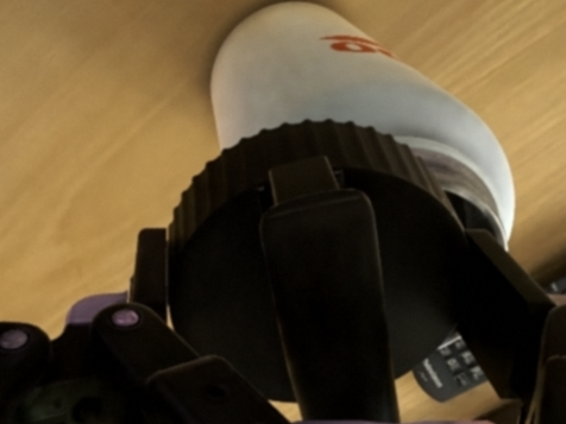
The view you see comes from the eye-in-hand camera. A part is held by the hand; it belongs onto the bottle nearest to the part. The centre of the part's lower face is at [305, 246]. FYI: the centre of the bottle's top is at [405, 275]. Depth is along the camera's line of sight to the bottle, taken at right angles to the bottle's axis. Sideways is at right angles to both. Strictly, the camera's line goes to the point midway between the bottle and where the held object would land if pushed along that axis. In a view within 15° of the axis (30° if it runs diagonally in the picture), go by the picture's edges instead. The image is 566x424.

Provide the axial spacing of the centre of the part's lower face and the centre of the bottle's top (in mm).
16.7
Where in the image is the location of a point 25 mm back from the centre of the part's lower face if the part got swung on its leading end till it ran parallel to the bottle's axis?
[324, 297]
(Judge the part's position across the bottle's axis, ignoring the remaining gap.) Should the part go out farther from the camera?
Yes
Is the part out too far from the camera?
No
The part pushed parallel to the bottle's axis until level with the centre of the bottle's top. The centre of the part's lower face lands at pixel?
[294, 218]
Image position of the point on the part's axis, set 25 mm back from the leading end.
[322, 312]
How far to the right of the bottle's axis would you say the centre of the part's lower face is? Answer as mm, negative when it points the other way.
-19.6
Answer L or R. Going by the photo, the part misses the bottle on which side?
L
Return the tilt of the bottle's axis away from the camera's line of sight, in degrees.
33.5
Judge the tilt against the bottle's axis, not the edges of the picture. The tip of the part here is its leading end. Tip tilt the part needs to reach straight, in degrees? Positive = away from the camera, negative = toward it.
+8.1°
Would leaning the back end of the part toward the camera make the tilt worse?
No
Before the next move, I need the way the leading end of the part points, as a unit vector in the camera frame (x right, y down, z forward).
[-0.02, -0.59, 0.80]
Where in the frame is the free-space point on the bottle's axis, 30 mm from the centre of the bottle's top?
[441, 334]
